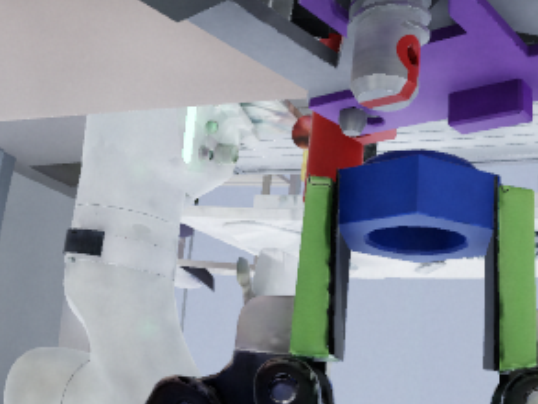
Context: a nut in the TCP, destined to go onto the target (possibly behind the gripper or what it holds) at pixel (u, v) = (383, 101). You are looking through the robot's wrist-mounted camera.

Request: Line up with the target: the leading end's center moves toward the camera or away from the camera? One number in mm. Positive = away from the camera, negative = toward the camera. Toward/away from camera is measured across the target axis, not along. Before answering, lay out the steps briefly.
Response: Leading end at [419, 172], target at [383, 101]
Gap along the axis ≈ 16.0 mm
Pushed straight on, it lands at [421, 107]
Its miss has a component of 3.7 px away from the camera
Scale that way ≈ 1.73 px/mm
Offset = 3.7 / 1.73 = 2.1 mm
=> -2.1
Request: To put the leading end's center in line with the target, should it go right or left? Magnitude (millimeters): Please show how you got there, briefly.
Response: Leading end at [419, 172], target at [383, 101]
Gap along the axis ≈ 16.0 mm
Pushed straight on, it lands at [421, 107]
Its miss has a component of 38.9 px right
Scale that way ≈ 4.33 px/mm
Offset = 38.9 / 4.33 = 9.0 mm
=> Left, 9.0 mm
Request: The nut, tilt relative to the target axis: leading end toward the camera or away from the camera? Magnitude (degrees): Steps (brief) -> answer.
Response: Leading end at [419, 172]
10 mm back along its center line: [417, 215]
If it were straight, that would be at [417, 216]
The difference has a component of 0.9 px toward the camera
At about 1.04 px/mm, that's 0.9 / 1.04 = 0.9 mm
Its rear end leans asin(0.9 / 10) = 5° that way, so its leading end points away from the camera
=> Away, 5°
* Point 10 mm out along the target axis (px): [380, 142]
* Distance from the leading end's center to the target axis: 9.2 mm
